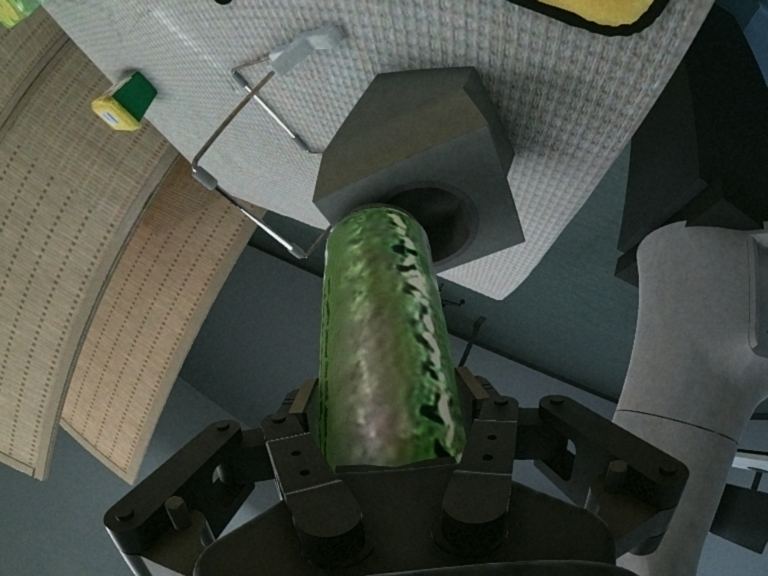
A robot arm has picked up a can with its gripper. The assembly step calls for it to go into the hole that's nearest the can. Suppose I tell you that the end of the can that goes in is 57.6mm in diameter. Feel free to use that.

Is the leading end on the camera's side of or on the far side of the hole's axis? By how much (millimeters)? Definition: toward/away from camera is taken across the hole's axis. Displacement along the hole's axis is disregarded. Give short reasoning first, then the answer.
Leading end at (376, 239), hole at (422, 229)
Gap along the axis ≈ 3.5 mm
Pushed straight in, it lands at (376, 235)
Its miss has a component of 1.2 px away from the camera
Scale that way ≈ 1.31 px/mm
Offset = 1.2 / 1.31 = 0.9 mm
Answer: 0.9 mm to the far side

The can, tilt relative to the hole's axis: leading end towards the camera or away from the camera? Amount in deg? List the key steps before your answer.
Leading end at (376, 239)
50 mm back along its center line: (381, 310)
If it were straight, that would be at (378, 309)
The difference has a component of 1.3 px away from the camera
At about 1.27 px/mm, that's 1.3 / 1.27 = 1.0 mm
Its rear end leans asin(1.0 / 50) = 1° that way, so its leading end points towards the camera
Answer: 1 degree towards

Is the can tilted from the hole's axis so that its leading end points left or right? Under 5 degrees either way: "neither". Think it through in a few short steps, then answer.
Leading end at (376, 239)
50 mm back along its center line: (381, 310)
If it were straight, that would be at (378, 309)
The difference has a component of 2.7 px right
At about 2.09 px/mm, that's 2.7 / 2.09 = 1.3 mm
Its rear end leans asin(1.3 / 50) = 1° that way, so its leading end points left
Answer: neither

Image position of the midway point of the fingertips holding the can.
(387, 396)

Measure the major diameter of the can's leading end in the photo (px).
90

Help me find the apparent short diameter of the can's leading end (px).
66

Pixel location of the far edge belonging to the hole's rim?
(423, 264)

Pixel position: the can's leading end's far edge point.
(381, 269)

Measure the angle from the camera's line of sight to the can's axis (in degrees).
43

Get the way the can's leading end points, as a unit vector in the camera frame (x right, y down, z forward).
[-0.06, -0.77, 0.64]

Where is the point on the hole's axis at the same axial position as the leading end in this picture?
(423, 233)
